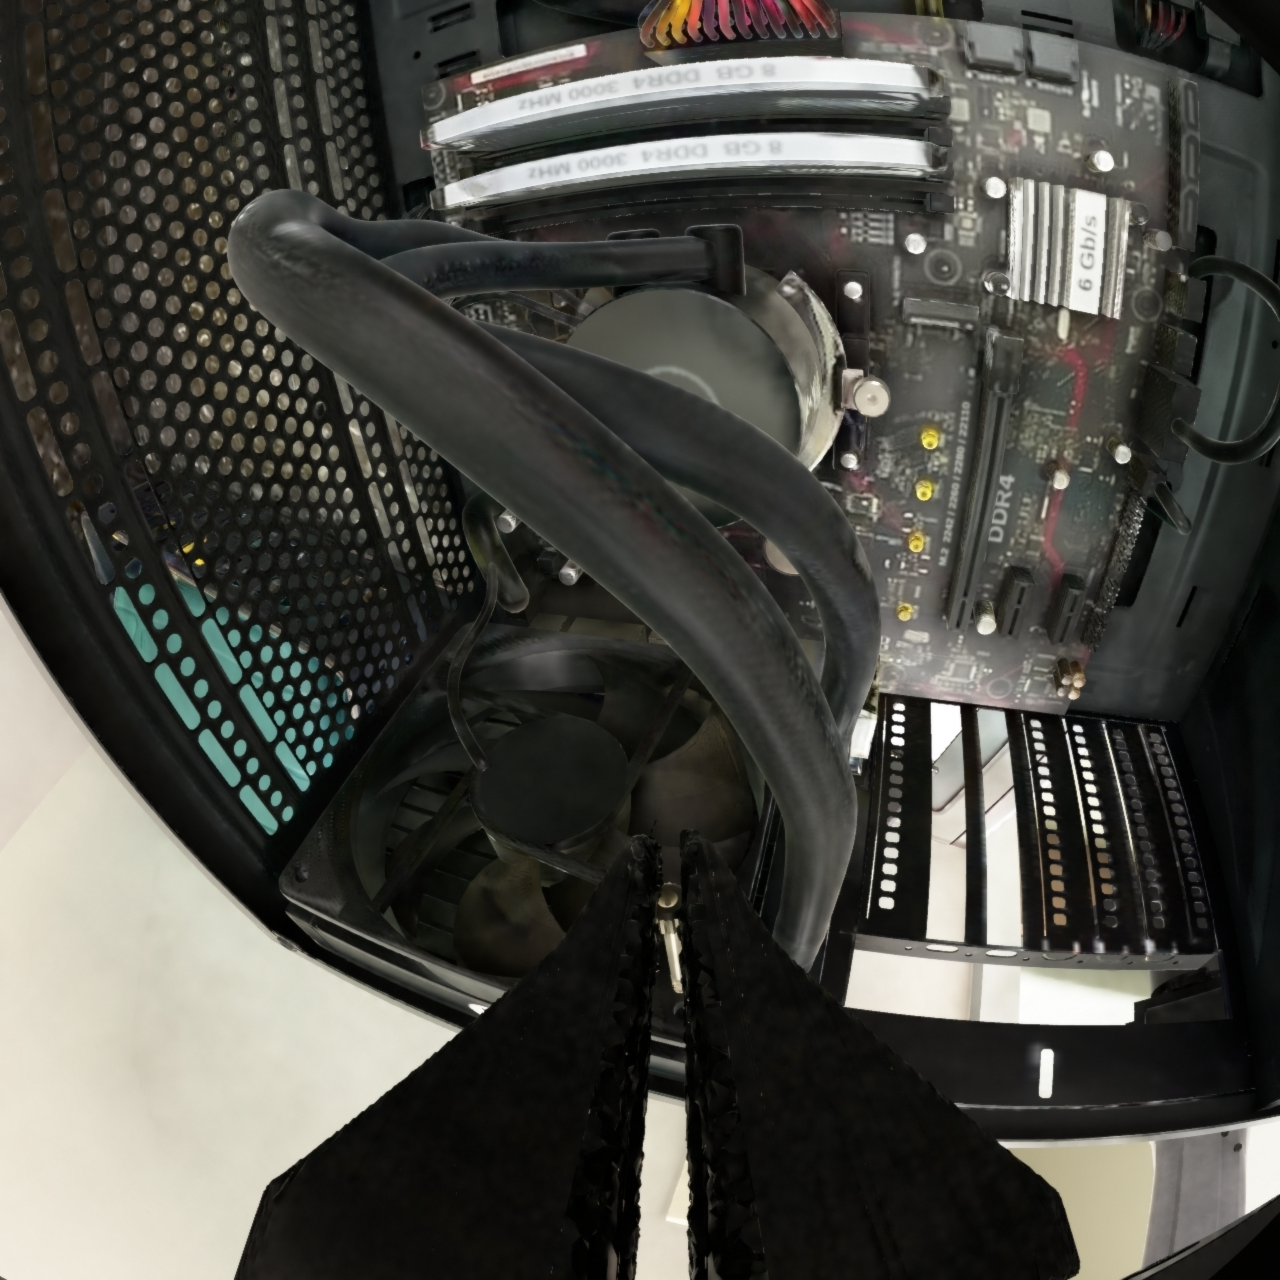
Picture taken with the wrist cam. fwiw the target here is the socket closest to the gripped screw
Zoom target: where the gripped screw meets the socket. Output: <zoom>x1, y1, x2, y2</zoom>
<zoom>600, 920, 730, 1050</zoom>
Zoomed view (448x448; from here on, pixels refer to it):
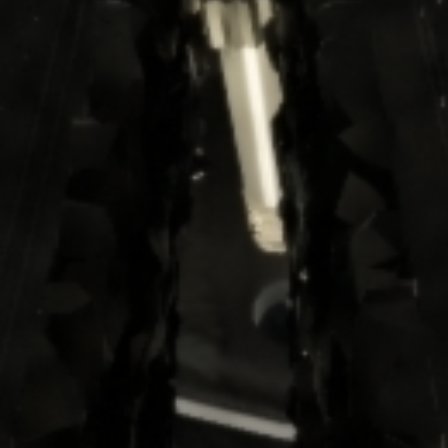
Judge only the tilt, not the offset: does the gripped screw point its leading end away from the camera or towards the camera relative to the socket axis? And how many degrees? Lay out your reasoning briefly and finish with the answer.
Leading end at (279,230)
20 mm back along its center line: (255,81)
If it were straight, that would be at (262,104)
The difference has a component of 24.4 px away from the camera
At about 16.71 px/mm, that's 24.4 / 16.71 = 1.5 mm
Its tail end leans asin(1.5 / 20) = 4° that way, so its leading end points towards the camera
Answer: towards, 4 degrees
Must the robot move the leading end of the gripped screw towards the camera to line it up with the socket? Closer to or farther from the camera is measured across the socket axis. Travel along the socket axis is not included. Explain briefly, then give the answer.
Leading end at (279,230), socket at (290,311)
Gap along the axis ≈ 1.2 mm
Pushed straight in, it lands at (280,236)
Its miss has a component of 75.7 px away from the camera
Scale that way ≈ 14.94 px/mm
Offset = 75.7 / 14.94 = 5.1 mm
Answer: yes
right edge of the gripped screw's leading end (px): (308,225)
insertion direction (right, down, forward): [0.10, 0.78, 0.62]
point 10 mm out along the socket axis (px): (282,259)
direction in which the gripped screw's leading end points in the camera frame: [0.11, 0.82, 0.56]
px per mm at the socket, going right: 16.9
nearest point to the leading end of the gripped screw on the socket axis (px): (289,305)
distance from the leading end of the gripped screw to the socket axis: 5.1 mm
